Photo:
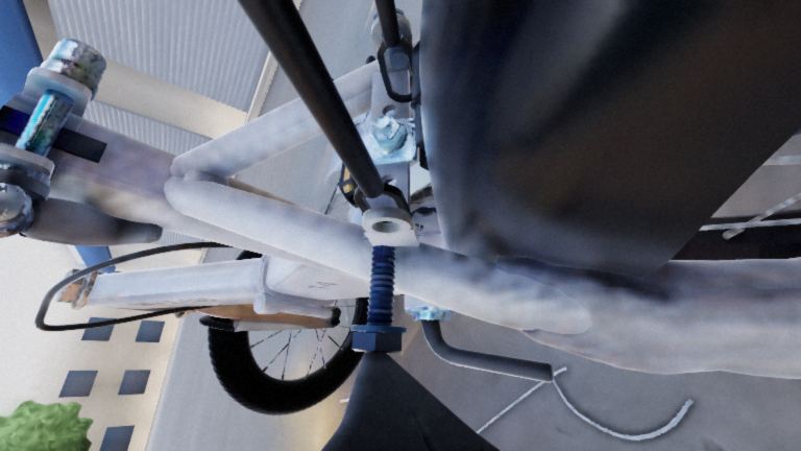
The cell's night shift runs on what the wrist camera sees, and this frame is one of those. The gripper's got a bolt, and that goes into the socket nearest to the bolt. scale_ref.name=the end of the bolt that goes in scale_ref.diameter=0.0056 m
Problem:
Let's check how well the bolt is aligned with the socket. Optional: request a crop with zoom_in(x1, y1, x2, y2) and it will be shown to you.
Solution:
zoom_in(290, 140, 530, 380)
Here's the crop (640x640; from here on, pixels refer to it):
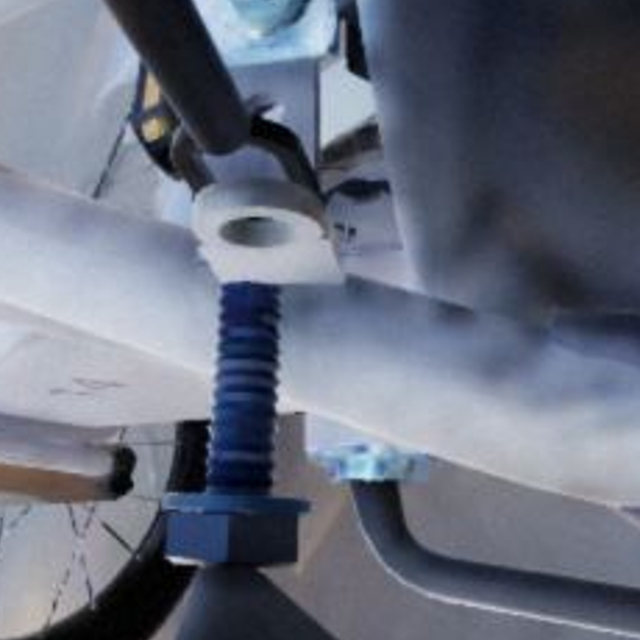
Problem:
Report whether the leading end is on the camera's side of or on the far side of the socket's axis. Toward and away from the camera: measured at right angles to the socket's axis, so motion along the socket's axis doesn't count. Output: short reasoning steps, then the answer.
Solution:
Leading end at [251, 290], socket at [257, 233]
Gap along the axis ≈ 6.3 mm
Pushed straight in, it lands at [254, 223]
Its miss has a component of 10.0 px towards the camera
Scale that way ≈ 4.39 px/mm
Offset = 10.0 / 4.39 = 2.3 mm
=> Camera's side
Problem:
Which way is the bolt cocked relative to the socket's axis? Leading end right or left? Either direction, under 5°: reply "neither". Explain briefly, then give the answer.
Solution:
Leading end at [251, 290]
20 mm back along its center line: [236, 536]
If it were straight, that would be at [240, 535]
The difference has a component of 3.6 px left
At about 12.86 px/mm, that's 3.6 / 12.86 = 0.3 mm
Its rear end leans asin(0.3 / 20) = 1° that way, so its leading end points right
=> neither
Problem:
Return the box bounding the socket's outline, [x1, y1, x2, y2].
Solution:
[218, 217, 296, 247]
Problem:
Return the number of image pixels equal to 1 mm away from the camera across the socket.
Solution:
4.3
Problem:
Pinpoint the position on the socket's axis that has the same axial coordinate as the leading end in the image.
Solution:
[254, 298]
